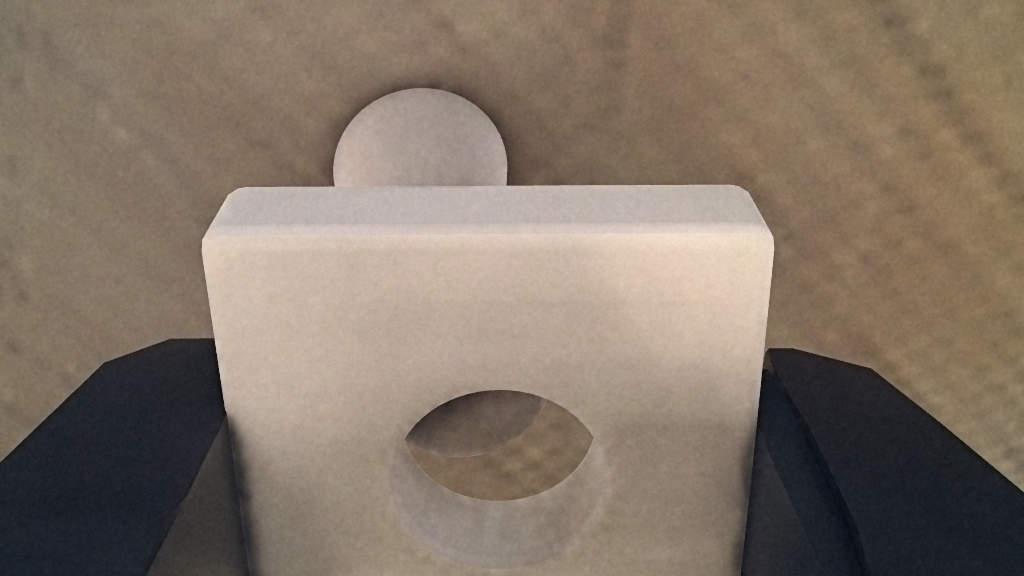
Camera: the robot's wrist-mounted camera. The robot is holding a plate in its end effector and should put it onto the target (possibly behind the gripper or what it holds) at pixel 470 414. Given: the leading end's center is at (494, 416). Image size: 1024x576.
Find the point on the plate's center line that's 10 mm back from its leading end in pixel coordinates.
(494, 481)
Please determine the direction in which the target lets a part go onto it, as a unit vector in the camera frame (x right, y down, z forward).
[-0.15, -0.48, 0.87]
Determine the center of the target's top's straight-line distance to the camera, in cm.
10.8 cm
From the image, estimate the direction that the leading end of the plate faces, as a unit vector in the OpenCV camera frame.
[-0.01, -0.44, 0.90]
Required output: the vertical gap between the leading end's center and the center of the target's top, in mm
5.6 mm
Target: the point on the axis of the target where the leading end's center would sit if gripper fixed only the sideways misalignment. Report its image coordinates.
(477, 449)
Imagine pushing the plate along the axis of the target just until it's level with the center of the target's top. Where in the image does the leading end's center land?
(486, 382)
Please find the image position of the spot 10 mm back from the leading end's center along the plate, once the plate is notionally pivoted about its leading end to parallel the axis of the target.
(510, 485)
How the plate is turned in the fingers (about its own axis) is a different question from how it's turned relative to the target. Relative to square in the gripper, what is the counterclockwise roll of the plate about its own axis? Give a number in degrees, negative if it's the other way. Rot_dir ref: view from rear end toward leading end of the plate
1
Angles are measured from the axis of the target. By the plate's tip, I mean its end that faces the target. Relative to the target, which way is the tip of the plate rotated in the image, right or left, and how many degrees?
Right, 7 degrees
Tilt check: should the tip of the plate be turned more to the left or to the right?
left
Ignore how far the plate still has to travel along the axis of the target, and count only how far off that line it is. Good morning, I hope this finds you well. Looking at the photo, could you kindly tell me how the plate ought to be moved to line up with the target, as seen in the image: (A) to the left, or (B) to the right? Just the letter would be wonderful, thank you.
A
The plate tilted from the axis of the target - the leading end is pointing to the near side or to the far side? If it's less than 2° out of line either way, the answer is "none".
Far side
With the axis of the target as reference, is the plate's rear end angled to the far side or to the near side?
Near side
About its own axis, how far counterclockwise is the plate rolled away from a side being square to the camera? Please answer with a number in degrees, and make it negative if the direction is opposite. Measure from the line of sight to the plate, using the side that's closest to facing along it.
1
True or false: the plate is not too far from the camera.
True
